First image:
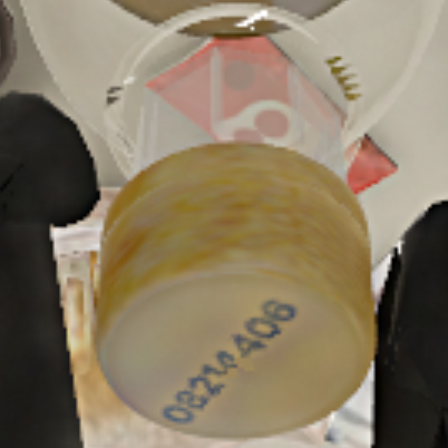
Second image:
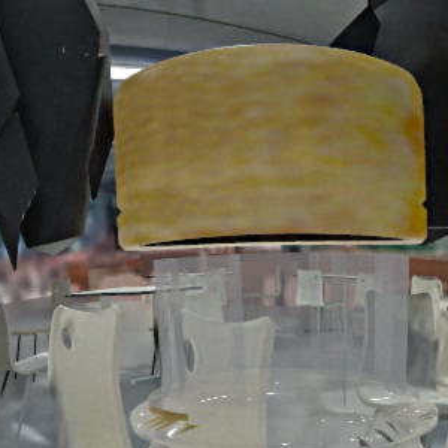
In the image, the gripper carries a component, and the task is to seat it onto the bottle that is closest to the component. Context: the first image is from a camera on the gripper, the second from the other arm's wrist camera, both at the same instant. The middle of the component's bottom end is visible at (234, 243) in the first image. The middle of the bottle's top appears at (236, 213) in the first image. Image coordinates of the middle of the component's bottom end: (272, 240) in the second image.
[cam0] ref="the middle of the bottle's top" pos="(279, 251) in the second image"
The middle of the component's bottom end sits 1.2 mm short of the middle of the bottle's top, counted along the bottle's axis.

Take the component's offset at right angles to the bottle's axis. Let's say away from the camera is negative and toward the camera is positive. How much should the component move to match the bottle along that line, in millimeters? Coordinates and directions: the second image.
+3.3 mm
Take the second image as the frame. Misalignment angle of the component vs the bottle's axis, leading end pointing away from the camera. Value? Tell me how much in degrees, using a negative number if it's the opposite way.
-2
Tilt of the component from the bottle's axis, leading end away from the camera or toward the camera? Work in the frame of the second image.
toward
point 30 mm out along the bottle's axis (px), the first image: (237, 431)
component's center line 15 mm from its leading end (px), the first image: (234, 348)
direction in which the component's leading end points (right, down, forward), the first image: [0.03, -0.80, 0.60]
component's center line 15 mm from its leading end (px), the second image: (267, 100)
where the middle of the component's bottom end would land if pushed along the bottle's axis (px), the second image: (273, 251)
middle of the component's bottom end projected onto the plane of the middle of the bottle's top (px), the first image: (234, 236)
